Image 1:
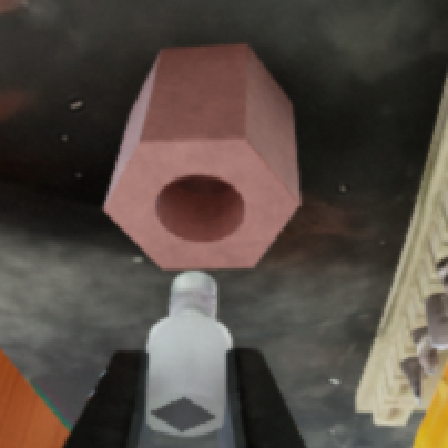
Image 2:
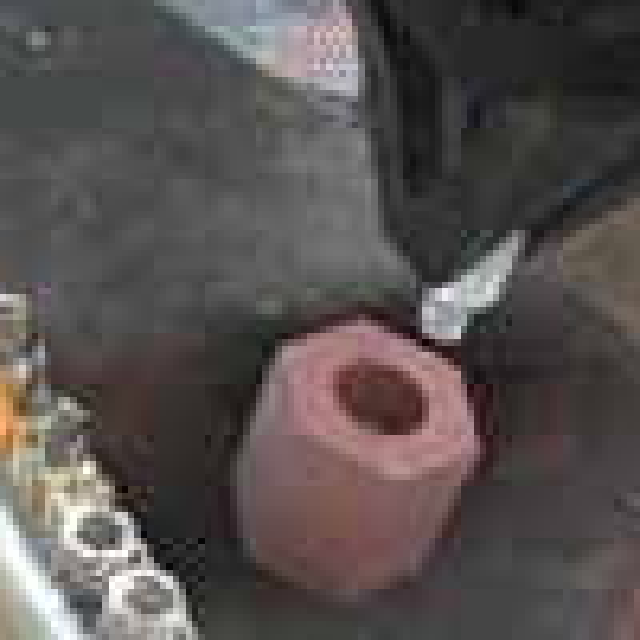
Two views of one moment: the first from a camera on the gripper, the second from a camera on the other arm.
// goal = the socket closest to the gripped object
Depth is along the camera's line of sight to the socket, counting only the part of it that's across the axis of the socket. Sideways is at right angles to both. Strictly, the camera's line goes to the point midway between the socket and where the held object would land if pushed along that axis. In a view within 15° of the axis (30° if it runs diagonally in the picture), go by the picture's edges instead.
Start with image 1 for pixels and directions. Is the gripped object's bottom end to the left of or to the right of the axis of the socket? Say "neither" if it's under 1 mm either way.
neither
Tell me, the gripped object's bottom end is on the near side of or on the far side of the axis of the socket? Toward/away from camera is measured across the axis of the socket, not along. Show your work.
Image 1: leading end at (194, 285), socket at (200, 209)
Image 2: leading end at (440, 326), socket at (380, 397)
Let g be the gap along the axis, d the offset away from image 1's camera, and s the offset to the right in image 1
s ≈ 0.5 mm
In image 1 it looks 12.1 mm out along the axis: 0.65 g + 0.76 d = 12.1
In image 2 it looks 4.0 mm across the axis (right is positive): -0.73 d - 0.69 s = 4.0
Solving: g = 25.6 mm, d = -6.0 mm
Answer: Near side
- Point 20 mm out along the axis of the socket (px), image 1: (191, 285)
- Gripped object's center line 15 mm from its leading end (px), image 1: (188, 359)
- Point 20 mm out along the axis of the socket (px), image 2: (414, 320)
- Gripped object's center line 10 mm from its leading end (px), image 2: (458, 285)
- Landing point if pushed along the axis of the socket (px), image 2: (395, 423)
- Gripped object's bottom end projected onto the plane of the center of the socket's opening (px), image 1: (205, 186)
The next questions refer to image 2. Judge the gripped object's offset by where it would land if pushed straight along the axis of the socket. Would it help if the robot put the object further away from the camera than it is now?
Yes
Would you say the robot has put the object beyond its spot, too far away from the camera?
No
